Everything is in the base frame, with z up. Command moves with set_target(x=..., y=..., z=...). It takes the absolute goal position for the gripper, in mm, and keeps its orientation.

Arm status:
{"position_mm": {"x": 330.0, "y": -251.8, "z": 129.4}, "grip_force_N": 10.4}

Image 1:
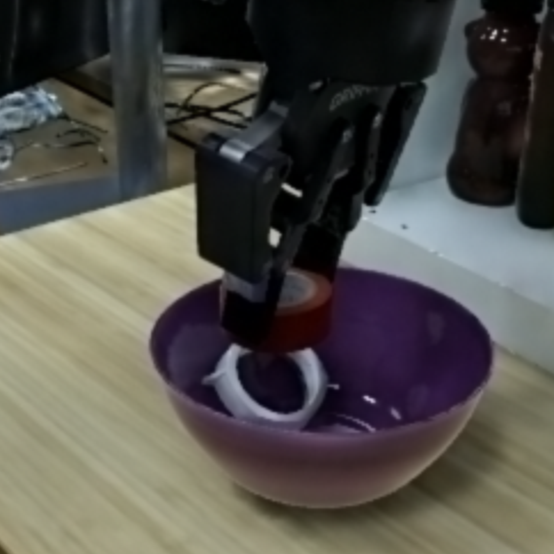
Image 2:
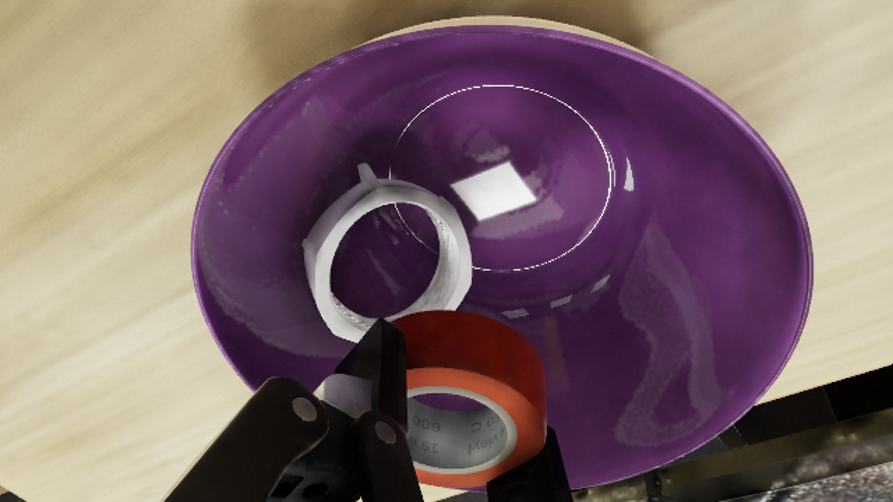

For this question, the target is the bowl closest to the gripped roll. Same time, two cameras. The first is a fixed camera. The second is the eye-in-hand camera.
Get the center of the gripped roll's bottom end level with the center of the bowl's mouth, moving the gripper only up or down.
set_target(x=330.0, y=-251.8, z=127.7)
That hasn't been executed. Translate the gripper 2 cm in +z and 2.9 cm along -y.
set_target(x=330.0, y=-280.8, z=149.4)
